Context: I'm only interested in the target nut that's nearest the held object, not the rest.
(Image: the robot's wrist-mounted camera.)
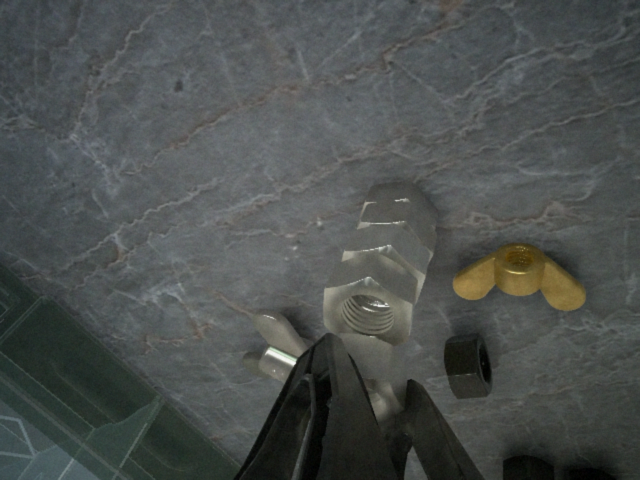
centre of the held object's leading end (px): [359, 358]
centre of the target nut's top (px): [366, 319]
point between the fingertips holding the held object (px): [359, 373]
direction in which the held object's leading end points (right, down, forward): [0.19, -0.70, 0.69]

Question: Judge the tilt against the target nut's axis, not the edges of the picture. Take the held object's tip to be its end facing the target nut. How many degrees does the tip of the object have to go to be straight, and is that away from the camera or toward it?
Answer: 8.7°, away from the camera

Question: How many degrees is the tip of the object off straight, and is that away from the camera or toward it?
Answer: 8.7°, toward the camera

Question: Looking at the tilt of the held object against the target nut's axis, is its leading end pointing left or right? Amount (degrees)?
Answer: left, 5.0°

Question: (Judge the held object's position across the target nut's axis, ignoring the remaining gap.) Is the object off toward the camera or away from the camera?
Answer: away from the camera

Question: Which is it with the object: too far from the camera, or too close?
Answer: Too far from the camera, 11.4 mm.
